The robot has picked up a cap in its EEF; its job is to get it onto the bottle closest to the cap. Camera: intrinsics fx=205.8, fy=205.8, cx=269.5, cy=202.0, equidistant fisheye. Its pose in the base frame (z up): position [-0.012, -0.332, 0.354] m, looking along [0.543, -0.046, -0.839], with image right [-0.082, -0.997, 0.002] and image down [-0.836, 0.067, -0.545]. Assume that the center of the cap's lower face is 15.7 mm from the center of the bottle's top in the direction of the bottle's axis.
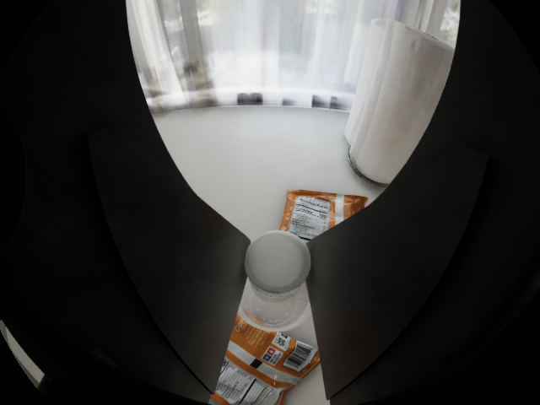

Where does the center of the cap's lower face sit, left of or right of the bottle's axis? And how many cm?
Right, 0.01 cm
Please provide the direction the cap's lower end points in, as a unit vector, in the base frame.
[0.03, -0.01, -1.00]
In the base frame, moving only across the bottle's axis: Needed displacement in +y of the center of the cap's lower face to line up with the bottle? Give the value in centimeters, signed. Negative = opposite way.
0.02
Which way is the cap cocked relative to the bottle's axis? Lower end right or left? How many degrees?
Right, 1°
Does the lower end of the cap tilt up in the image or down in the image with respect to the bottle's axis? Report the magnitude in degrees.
Up, 2°
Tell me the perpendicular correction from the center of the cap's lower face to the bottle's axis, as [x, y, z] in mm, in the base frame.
[-0.6, 0.2, 0.0]
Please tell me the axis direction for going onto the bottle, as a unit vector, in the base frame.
[0.00, 0.00, -1.00]
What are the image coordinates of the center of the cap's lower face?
(277, 268)
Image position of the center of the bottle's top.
(275, 276)
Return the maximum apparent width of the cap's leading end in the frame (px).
59 px
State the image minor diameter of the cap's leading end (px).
57 px
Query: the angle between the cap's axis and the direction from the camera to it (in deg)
13°
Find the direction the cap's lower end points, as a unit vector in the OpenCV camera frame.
[0.01, 0.52, 0.85]
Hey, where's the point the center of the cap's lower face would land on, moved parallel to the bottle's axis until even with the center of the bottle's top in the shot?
(276, 275)
